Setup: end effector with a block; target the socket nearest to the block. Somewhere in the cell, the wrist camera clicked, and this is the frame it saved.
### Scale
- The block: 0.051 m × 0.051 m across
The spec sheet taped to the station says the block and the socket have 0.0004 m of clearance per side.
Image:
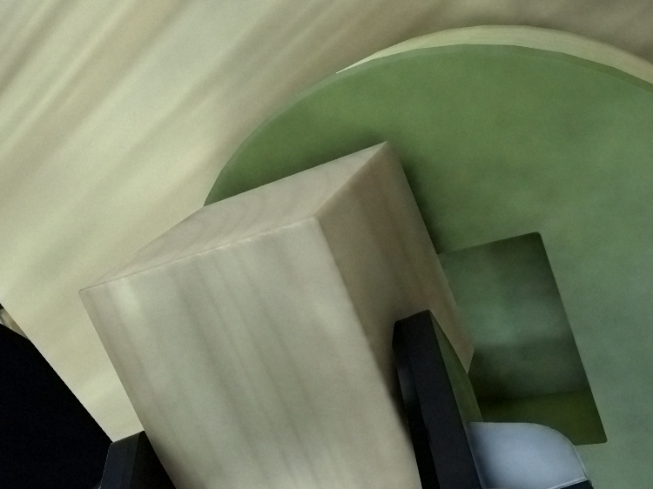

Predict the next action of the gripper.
Move the block 34.0 mm to the right and 7.9 mm away from the viewer. Then slide it straight in.
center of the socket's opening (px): [456, 358]
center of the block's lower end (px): [330, 275]
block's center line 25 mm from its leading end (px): [293, 322]
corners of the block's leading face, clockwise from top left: [200, 207], [392, 138], [475, 350], [280, 386]
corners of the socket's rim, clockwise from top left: [319, 281], [539, 230], [608, 442], [389, 461]
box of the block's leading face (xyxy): [200, 138, 475, 386]
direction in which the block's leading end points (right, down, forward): [0.41, -0.33, 0.85]
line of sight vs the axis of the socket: 30°
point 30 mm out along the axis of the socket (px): [435, 432]
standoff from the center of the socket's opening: 5.5 mm
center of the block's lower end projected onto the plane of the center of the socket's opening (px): [337, 266]
